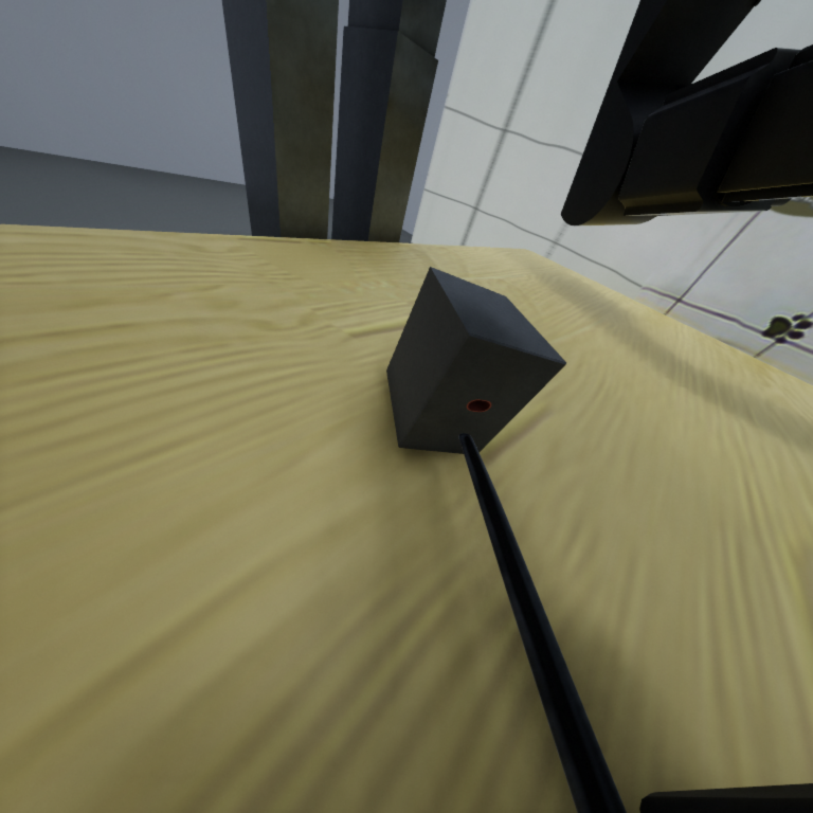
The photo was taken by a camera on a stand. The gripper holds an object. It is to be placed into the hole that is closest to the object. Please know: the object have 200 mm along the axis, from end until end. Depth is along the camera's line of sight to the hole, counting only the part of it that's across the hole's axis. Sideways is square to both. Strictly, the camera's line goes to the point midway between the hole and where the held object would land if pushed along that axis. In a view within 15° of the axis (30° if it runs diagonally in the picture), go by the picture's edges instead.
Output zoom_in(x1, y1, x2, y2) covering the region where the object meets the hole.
zoom_in(370, 370, 560, 560)
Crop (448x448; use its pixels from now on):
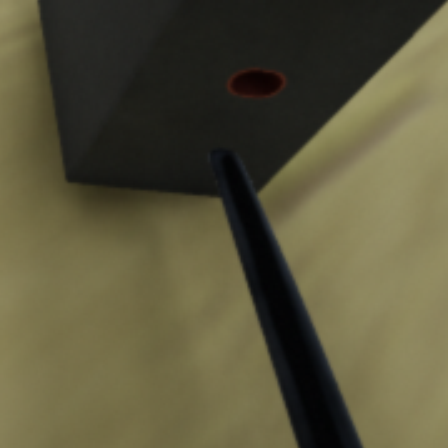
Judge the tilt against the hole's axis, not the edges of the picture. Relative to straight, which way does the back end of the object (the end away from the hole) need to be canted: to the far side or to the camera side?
Far side
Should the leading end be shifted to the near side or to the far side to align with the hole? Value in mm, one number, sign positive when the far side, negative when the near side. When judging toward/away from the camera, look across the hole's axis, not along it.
-2.8
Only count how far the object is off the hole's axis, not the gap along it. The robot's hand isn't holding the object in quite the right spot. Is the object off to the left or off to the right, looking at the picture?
It's off to the left.
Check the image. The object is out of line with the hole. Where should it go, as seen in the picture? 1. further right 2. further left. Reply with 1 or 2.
1
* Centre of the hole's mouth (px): (256, 83)
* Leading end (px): (221, 150)
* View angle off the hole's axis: 53°
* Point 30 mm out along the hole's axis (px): (361, 308)
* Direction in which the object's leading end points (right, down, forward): [-0.12, -0.70, 0.71]
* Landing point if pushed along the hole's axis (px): (208, 116)
